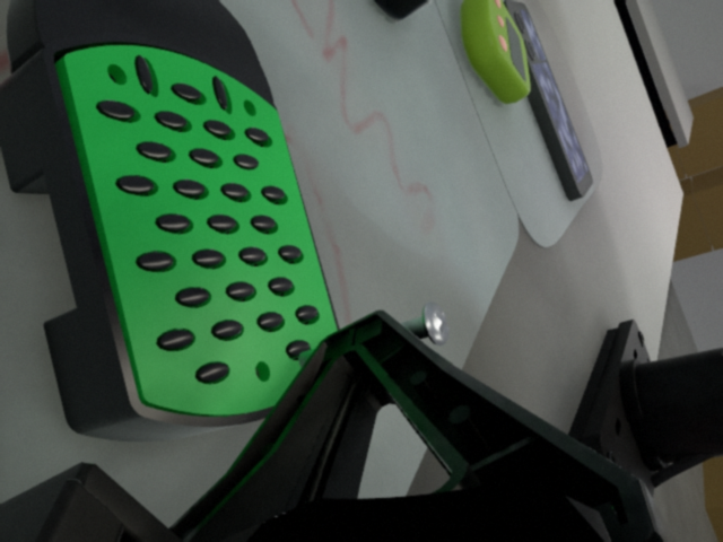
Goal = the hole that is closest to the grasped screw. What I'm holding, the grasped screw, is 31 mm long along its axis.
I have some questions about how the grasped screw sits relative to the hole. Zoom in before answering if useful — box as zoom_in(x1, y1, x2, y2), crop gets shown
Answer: zoom_in(140, 220, 430, 510)
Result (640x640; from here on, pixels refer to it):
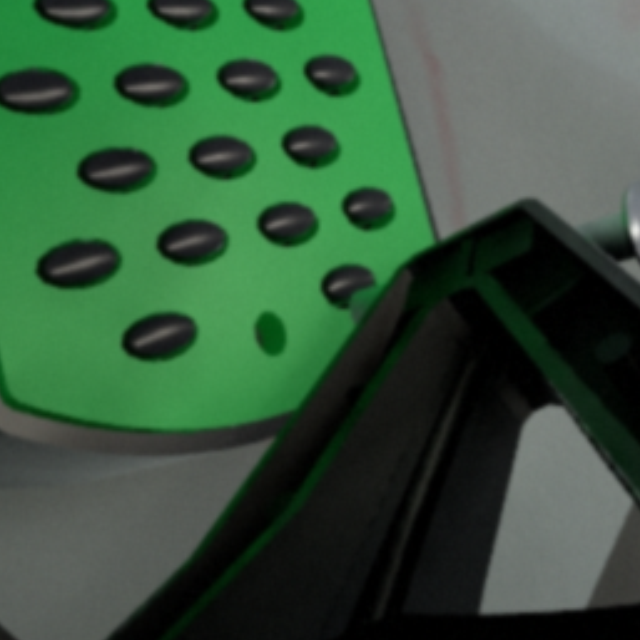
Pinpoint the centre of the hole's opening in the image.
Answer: [270, 333]
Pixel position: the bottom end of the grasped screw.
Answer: [362, 311]
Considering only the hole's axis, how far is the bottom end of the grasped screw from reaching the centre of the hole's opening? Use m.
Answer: 0.0126 m
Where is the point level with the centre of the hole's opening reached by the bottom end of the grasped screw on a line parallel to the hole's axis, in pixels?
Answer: [260, 340]
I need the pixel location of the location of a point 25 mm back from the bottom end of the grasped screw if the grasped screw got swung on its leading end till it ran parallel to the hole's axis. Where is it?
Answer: [599, 245]
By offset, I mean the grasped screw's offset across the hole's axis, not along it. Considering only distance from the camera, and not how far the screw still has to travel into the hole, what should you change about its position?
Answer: Move it farther from the camera
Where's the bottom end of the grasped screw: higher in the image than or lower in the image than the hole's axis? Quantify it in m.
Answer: lower, 0.0003 m
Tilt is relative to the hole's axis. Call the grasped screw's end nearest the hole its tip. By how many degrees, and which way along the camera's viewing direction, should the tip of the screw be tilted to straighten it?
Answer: 2° away from the camera
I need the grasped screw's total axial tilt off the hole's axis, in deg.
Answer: 2°
